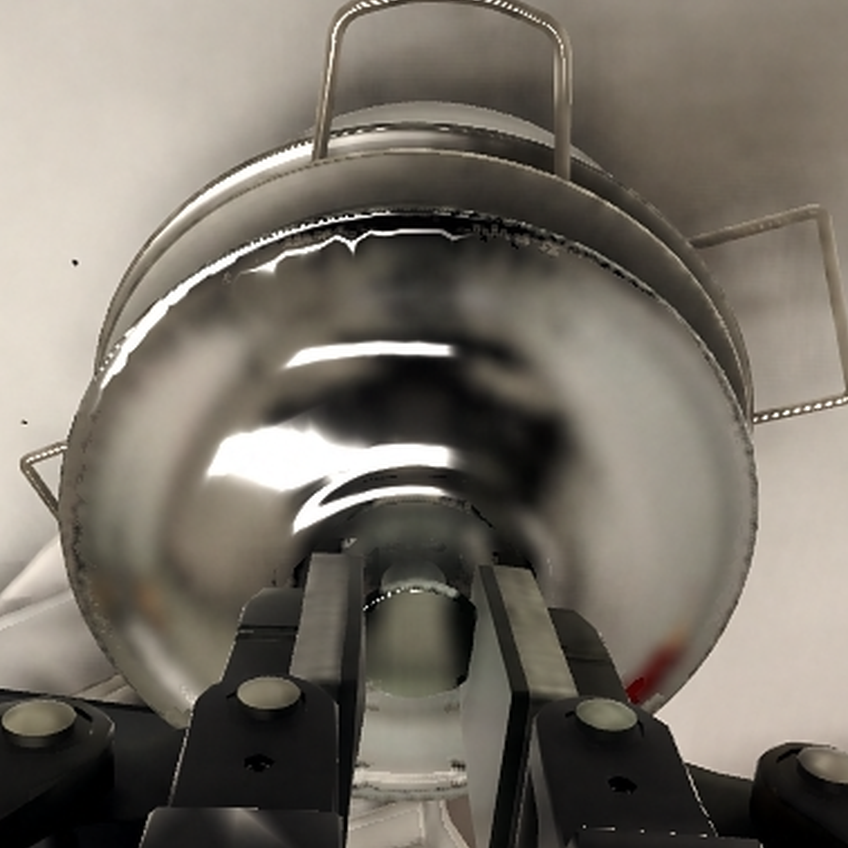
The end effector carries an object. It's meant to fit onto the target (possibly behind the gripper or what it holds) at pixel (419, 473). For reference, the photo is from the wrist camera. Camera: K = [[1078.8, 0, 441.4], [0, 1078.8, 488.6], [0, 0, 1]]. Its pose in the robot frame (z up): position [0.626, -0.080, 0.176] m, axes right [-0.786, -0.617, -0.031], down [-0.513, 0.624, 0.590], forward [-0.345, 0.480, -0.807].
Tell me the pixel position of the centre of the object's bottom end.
[412, 549]
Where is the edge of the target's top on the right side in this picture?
[743, 500]
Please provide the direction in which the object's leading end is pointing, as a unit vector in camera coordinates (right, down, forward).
[-0.04, -0.50, 0.86]
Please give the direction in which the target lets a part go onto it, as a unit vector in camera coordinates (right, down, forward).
[0.03, -0.59, 0.81]
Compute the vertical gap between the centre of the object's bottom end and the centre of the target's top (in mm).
16.4 mm
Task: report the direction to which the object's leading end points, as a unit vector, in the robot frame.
[-0.01, 0.13, -0.99]
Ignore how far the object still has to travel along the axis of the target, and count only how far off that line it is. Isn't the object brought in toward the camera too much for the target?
No
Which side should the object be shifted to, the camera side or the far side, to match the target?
The camera side, 1.4 mm.
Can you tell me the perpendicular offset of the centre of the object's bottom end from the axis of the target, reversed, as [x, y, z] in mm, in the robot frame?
[0.7, -1.3, 0.0]
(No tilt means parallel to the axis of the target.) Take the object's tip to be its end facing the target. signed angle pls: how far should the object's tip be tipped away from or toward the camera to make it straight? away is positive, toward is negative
-6°
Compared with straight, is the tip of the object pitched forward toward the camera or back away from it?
The tip is pitched back away from the camera.
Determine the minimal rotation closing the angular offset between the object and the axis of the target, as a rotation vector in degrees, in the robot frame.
[-7, -1, 0]
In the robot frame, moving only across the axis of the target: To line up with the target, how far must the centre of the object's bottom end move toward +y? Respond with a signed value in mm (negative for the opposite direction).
-1.3
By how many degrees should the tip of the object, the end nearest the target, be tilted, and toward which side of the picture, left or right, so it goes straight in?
3° to the right
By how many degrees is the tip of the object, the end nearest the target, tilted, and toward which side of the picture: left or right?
3° to the left
